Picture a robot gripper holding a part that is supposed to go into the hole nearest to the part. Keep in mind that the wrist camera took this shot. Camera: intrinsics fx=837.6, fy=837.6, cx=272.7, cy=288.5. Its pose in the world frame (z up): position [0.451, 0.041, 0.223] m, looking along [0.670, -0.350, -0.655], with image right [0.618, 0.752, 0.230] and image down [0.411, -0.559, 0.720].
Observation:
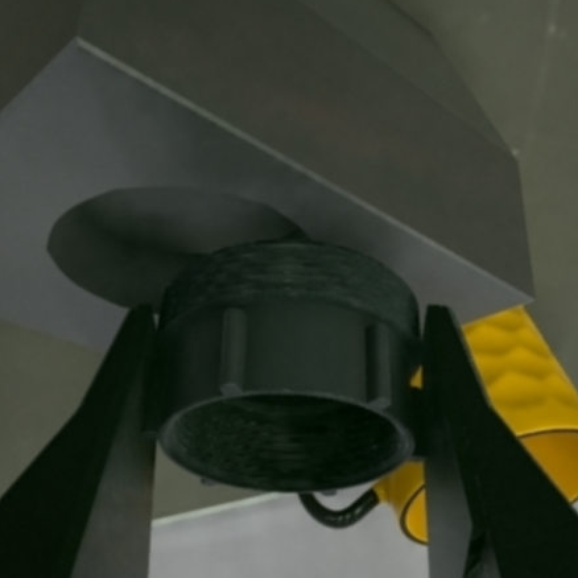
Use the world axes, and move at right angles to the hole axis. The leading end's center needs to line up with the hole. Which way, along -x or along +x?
-x
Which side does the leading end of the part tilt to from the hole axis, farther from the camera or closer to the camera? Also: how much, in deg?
7° farther
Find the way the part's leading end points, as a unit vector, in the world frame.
[0.05, 0.29, -0.95]
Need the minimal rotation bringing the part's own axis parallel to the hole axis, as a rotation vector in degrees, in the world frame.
[4, 5, 2]
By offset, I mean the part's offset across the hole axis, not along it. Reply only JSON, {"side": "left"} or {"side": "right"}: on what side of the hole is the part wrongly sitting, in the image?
{"side": "right"}
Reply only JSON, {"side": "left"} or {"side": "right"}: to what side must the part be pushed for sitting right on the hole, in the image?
{"side": "left"}
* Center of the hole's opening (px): [185, 261]
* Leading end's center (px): [288, 313]
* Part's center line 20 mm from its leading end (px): [286, 394]
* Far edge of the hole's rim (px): [188, 318]
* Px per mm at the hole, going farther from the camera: 2.1
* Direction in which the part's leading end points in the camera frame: [0.03, -0.83, 0.56]
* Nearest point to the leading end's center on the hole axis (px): [180, 310]
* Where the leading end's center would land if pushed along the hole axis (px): [289, 264]
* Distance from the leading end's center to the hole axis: 23.9 mm
